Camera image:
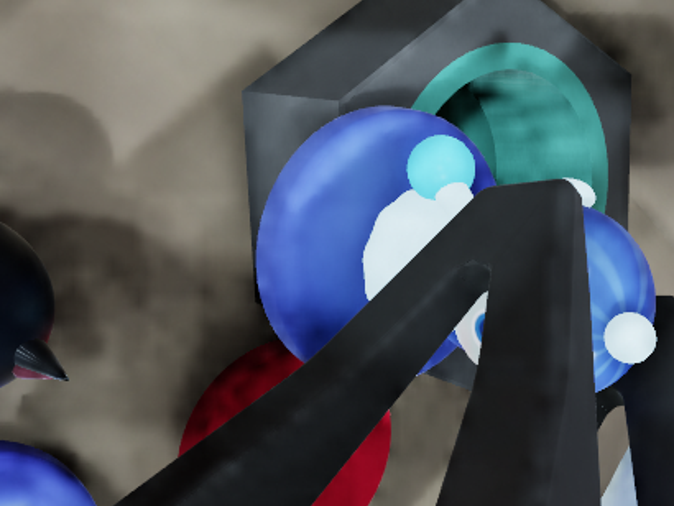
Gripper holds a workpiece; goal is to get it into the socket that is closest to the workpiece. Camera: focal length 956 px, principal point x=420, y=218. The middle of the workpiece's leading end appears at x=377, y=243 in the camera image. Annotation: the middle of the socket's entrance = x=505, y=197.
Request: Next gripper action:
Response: Move the workpiece 13.0 mm up in the image and 28.1 mm away from the camera. Then push it straight in.
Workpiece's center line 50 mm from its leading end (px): x=611, y=318
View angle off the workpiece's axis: 37°
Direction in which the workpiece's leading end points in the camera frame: [-0.61, -0.16, 0.77]
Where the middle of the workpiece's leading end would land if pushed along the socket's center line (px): x=369, y=241
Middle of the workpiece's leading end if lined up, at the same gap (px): x=514, y=199
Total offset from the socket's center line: 31.0 mm
